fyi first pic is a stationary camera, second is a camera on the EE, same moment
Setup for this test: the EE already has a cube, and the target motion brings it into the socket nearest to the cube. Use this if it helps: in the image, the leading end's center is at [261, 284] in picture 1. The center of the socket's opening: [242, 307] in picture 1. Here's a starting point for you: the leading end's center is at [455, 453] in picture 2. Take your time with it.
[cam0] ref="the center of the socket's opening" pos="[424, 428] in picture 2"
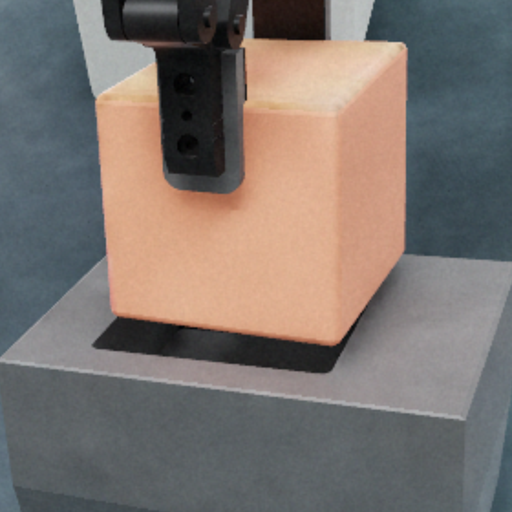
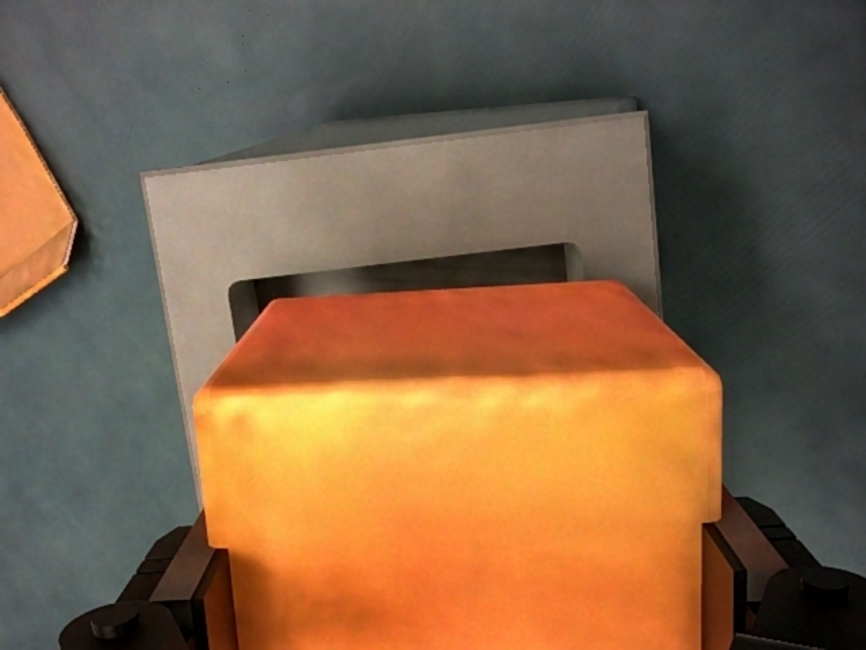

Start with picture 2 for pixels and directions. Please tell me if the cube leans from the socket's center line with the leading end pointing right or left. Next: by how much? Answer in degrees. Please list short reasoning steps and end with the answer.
Leading end at [455, 453]
50 mm back along its center line: [464, 565]
If it were straight, that would be at [464, 562]
The difference has a component of 0.1 px left
At about 6.62 px/mm, that's 0.1 / 6.62 = 0.0 mm
Its tail end leans asin(0.0 / 50) = 0° that way
=> 0°
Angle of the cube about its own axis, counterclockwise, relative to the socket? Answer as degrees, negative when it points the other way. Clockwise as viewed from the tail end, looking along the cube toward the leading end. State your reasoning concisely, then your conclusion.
Across its leading end, its midline runs from [284, 463] to [627, 443]
Matched to the socket, that would run from [285, 472] to [627, 433]
So it's rolled about 3° clockwise
=> -3
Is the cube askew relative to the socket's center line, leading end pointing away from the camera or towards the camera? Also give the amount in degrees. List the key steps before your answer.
If it were straight, the cube would be seen about 19° from end-on
It's seen about 20° from end-on
Its tail end leans 20 - 19 = 1° away from the camera, so its leading end points towards the camera
=> 1° towards
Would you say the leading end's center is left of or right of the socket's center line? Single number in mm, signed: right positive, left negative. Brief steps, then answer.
Leading end at [455, 453], socket at [424, 428]
Gap along the axis ≈ 5.5 mm
Pushed straight in, it lands at [455, 444]
Its miss has a component of 30.2 px right
Scale that way ≈ 4.82 px/mm
Offset = 30.2 / 4.82 = 6.3 mm
=> 6.3
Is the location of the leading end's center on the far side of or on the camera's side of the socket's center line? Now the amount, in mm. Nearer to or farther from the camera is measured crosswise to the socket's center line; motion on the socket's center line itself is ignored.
3.8 mm to the far side
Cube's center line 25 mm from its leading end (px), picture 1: [259, 206]
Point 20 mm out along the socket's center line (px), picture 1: [240, 246]
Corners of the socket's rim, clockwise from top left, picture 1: [174, 254], [386, 270], [329, 375], [88, 347]
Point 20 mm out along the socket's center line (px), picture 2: [423, 460]
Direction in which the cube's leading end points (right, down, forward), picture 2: [0.00, -0.21, 0.98]
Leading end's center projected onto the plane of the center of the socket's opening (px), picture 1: [262, 301]
